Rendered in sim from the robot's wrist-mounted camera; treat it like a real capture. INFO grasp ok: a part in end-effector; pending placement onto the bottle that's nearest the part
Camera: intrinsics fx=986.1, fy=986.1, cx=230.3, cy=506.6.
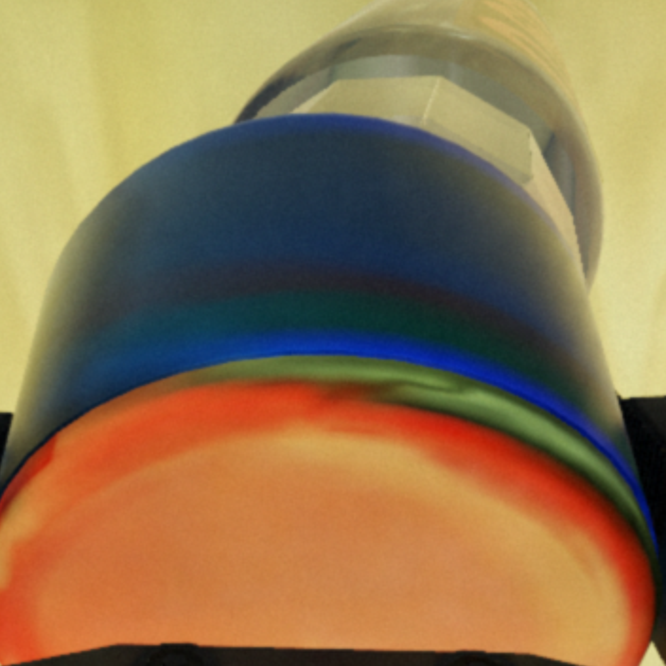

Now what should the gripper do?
Tilt the part's rear end 14° left and 12° towards the camera, pivoting on its leading end. Move the part 4.8 mm right and 1.0 mm away from the camera. Then push it straight on.
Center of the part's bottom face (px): (308, 369)
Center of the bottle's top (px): (362, 337)
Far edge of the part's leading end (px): (236, 536)
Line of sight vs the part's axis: 39°
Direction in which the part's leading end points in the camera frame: [0.05, -0.73, 0.68]
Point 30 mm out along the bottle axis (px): (328, 438)
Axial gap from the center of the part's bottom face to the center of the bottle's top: 17.4 mm
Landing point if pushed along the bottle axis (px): (330, 317)
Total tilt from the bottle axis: 18°
